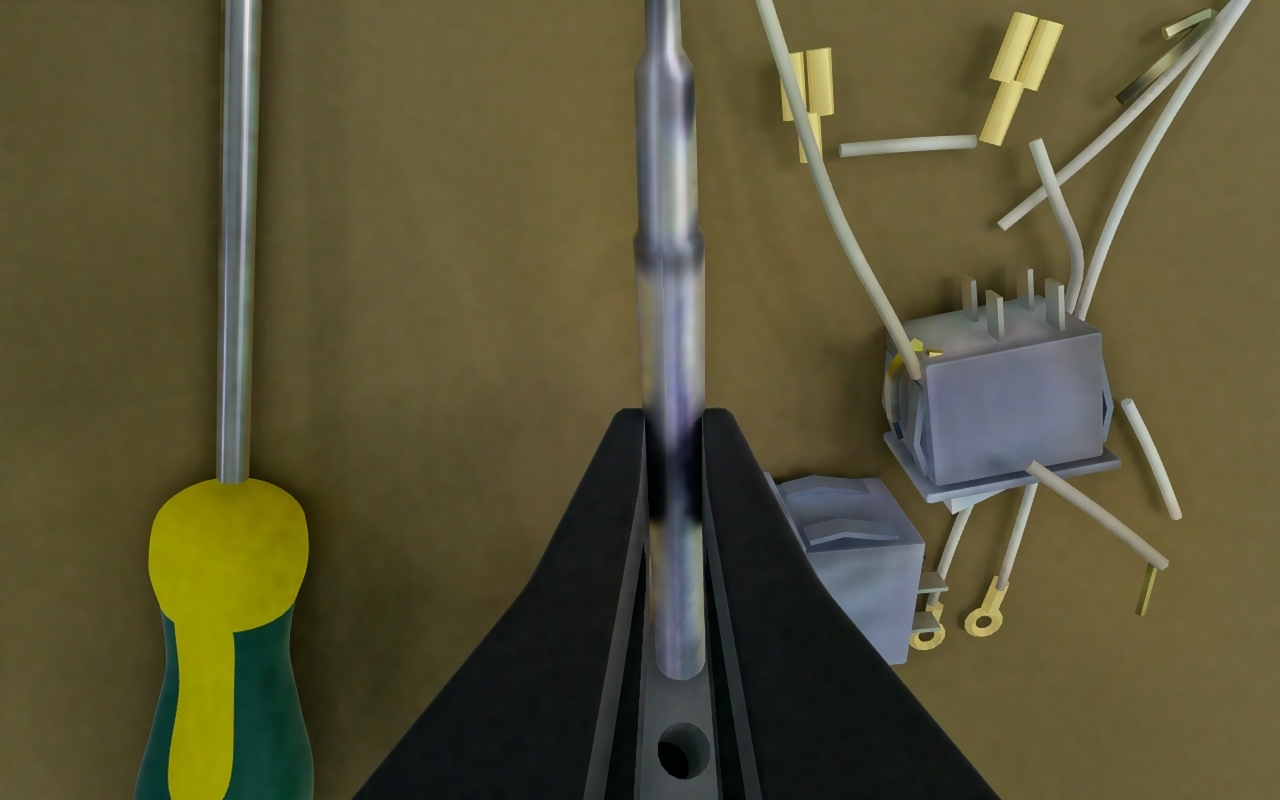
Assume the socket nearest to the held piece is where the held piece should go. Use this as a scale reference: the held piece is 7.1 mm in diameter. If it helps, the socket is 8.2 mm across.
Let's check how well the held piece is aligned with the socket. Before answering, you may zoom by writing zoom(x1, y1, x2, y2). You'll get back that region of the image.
zoom(560, 440, 920, 800)
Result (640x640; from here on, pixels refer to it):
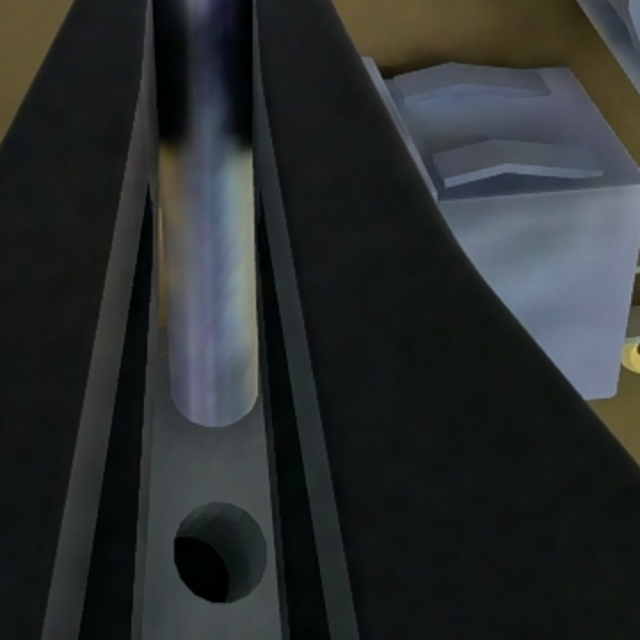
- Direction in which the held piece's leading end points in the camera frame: [0.05, 0.79, 0.61]
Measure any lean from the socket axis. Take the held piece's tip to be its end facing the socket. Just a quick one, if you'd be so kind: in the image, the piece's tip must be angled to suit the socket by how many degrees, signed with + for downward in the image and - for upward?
-22.4°
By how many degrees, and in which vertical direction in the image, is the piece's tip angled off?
22.4° down
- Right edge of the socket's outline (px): (268, 552)
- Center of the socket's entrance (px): (220, 551)
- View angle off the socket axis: 12.9 degrees
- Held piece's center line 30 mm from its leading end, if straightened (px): (290, 287)
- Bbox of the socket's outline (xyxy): [173, 501, 267, 603]
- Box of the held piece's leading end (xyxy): [171, 360, 257, 433]
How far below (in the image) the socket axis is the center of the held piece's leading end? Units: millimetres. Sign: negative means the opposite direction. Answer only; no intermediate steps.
-10.2
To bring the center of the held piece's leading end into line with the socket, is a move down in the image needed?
Yes
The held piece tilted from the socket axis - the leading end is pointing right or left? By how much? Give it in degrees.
Right, 9.4 degrees
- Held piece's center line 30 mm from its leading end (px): (207, 138)
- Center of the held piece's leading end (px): (214, 396)
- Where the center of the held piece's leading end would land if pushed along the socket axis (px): (191, 429)
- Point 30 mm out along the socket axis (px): (294, 486)
